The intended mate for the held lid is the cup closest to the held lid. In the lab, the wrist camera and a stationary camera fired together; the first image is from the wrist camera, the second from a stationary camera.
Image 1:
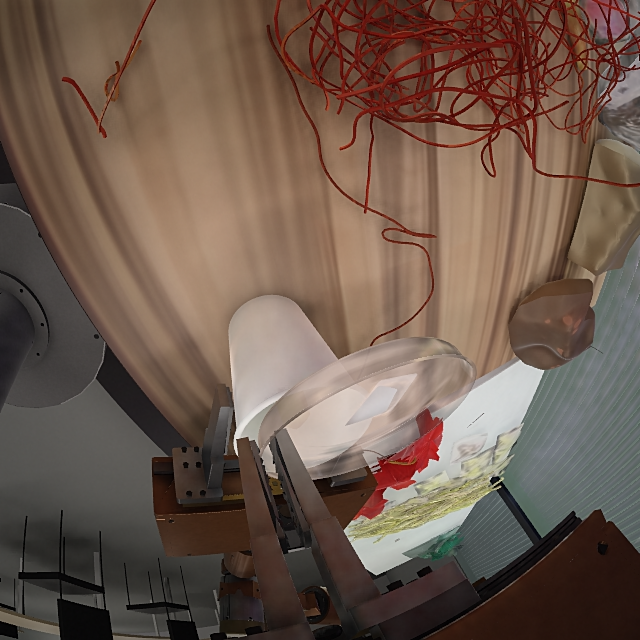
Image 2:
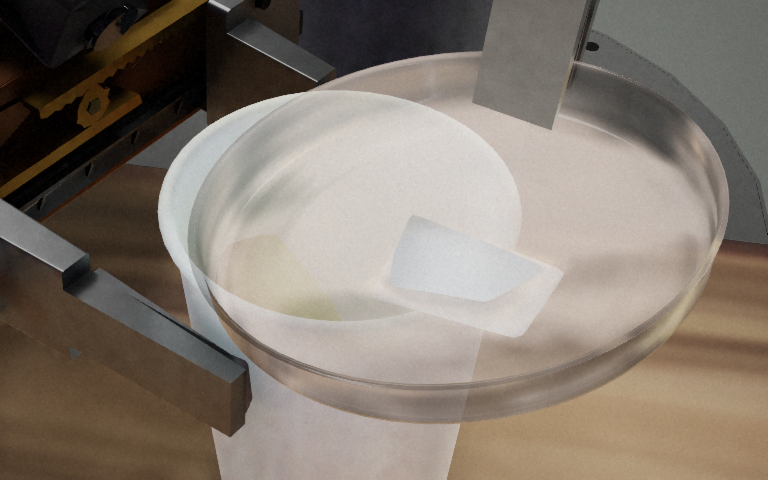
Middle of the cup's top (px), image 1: x=307, y=435
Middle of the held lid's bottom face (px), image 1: x=363, y=409
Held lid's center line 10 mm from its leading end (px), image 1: x=373, y=430
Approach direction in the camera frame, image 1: [-0.34, -0.56, 0.76]
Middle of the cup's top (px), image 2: x=341, y=197
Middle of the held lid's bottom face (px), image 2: x=458, y=246
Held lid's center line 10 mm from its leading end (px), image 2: x=453, y=201
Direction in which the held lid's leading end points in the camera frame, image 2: [0.12, 0.77, 0.63]
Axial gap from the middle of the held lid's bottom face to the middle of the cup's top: 14 mm
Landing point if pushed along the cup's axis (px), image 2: x=452, y=303
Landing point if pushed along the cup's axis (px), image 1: x=350, y=385
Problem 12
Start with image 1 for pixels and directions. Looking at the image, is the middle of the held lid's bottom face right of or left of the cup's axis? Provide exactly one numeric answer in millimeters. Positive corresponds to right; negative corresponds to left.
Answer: 27
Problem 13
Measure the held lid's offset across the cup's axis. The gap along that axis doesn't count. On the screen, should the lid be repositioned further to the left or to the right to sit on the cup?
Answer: It should be repositioned further to the left.
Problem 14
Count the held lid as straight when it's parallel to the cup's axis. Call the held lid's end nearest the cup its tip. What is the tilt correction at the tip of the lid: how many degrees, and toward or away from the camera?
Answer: 9° away from the camera
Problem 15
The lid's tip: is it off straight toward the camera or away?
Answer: Toward, by 9°.
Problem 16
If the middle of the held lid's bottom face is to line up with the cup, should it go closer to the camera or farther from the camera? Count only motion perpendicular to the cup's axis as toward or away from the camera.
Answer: Farther
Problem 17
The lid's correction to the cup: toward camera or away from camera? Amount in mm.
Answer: Away from camera, 22 mm.
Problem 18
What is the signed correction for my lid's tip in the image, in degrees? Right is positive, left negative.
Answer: -3°
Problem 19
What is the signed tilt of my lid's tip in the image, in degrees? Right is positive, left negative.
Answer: 3°
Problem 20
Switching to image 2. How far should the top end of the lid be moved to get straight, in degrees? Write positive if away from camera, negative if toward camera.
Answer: -3°
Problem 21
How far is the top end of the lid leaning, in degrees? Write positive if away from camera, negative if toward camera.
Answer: +3°
